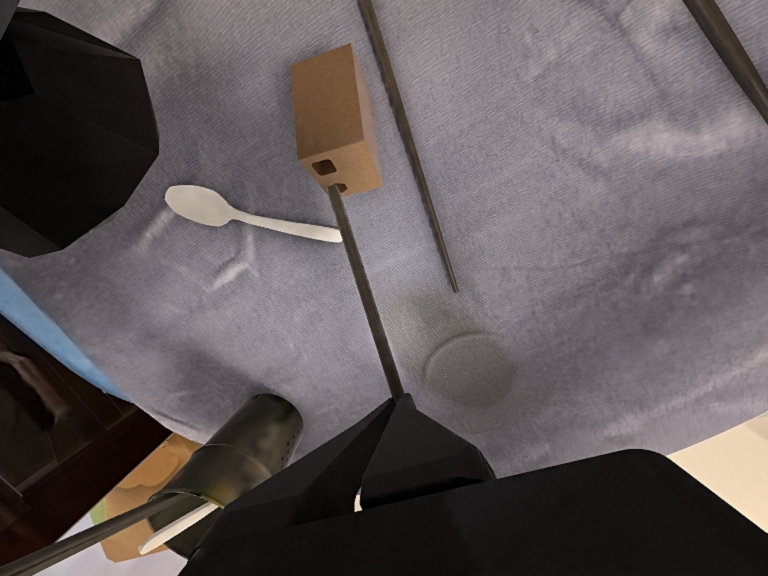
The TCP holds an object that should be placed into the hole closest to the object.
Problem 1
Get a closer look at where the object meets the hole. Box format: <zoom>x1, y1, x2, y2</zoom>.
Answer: <zoom>270, 120, 370, 220</zoom>
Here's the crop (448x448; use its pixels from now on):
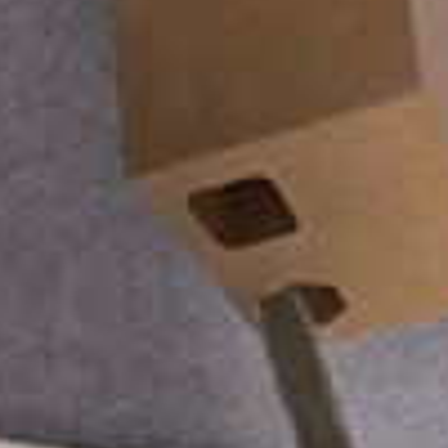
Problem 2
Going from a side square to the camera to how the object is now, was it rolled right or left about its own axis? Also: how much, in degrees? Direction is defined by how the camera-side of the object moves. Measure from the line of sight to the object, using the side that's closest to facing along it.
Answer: Can't tell exactly from this view: probably between 8.0° left and 22.0° right. A closer look or another angle would help.
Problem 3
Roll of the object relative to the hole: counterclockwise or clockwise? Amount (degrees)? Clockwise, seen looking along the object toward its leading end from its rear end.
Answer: Unclear from this view: somewhere between 24.0° clockwise and 7.0° counterclockwise. I'd look again from closer, or from another side.
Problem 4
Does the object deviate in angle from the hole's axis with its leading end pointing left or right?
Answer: Left
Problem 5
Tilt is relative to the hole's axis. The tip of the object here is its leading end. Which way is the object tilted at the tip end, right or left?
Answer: Left
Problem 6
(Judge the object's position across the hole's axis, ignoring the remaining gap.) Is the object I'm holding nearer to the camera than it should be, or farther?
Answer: It's farther than it should be.
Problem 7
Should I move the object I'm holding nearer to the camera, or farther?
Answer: I should move it nearer.
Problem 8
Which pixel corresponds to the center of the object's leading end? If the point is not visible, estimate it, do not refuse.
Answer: (278, 299)
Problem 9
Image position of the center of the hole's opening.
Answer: (244, 214)
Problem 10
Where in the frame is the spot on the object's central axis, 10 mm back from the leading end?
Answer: (301, 372)
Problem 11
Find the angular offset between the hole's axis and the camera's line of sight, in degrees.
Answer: 52.7
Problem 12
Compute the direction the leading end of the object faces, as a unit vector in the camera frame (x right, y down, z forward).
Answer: [-0.31, -0.93, 0.17]
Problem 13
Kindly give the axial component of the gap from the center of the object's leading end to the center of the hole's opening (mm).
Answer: 9.0
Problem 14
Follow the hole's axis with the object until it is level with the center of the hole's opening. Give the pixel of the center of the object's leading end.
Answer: (271, 233)
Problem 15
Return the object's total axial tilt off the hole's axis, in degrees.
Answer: 10.5
